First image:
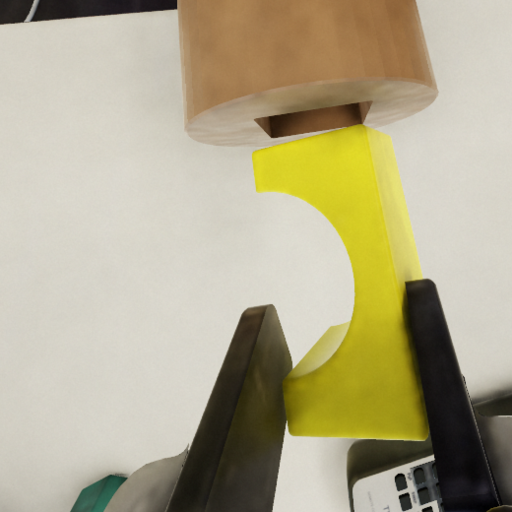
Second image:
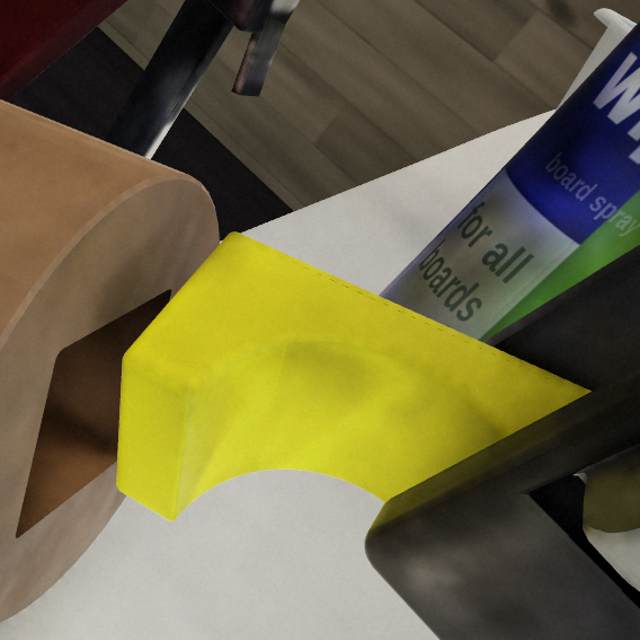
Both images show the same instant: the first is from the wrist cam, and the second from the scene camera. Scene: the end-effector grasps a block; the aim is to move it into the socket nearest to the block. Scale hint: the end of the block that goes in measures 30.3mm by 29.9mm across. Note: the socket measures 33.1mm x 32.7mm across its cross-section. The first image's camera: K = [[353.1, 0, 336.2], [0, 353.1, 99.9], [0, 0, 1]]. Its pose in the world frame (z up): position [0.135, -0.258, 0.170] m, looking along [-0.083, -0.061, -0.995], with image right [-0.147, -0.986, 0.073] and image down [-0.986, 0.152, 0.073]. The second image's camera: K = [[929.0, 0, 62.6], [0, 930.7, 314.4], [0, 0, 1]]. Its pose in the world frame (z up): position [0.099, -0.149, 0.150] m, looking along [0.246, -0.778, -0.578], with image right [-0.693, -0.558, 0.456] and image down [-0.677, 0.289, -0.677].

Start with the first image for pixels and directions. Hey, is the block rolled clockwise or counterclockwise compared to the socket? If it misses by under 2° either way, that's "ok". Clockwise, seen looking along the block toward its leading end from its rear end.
counterclockwise

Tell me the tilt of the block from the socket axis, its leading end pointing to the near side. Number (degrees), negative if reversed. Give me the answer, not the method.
1

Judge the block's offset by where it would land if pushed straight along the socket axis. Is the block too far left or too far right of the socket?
right

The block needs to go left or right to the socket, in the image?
Left

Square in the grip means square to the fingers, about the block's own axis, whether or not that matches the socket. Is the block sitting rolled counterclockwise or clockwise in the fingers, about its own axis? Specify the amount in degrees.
12° counterclockwise

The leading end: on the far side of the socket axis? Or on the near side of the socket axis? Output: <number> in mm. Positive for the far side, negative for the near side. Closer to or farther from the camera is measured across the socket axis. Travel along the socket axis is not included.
-13

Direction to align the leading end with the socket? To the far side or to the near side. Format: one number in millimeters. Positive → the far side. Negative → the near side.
13
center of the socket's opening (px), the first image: (316,122)
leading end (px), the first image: (326,141)
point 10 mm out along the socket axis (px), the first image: (321,153)
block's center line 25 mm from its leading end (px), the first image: (343,237)
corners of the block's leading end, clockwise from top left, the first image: (249,150), (363,122), (390,133), (302,154)
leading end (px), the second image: (170,359)
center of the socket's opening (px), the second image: (96,410)
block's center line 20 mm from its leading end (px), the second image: (297,424)
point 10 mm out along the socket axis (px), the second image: (152,441)
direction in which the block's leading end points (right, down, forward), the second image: [-0.81, -0.41, 0.41]
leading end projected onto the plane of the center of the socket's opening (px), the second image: (122,335)
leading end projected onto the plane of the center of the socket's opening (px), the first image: (322,111)

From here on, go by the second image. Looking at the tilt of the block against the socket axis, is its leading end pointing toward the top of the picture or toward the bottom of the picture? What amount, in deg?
0°
